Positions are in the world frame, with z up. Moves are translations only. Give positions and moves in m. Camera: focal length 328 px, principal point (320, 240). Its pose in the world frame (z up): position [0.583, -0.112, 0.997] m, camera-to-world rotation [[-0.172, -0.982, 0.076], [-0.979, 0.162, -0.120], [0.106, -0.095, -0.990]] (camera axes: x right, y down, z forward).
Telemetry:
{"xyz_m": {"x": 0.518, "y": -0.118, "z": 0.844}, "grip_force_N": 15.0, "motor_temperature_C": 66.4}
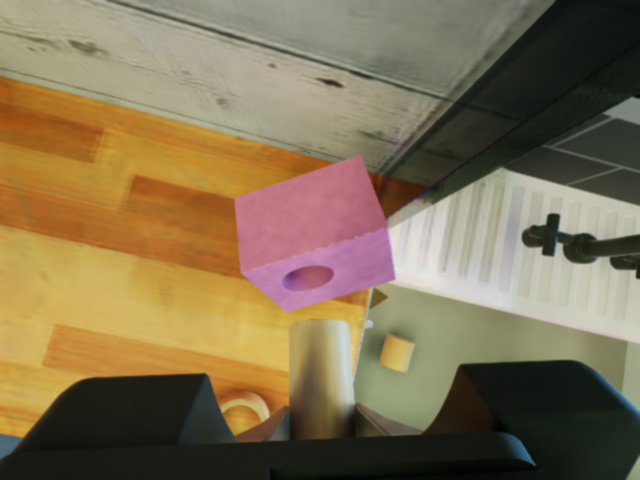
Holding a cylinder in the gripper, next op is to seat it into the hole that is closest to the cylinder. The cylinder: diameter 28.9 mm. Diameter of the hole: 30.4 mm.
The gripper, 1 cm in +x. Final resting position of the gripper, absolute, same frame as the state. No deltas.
{"x": 0.528, "y": -0.118, "z": 0.844}
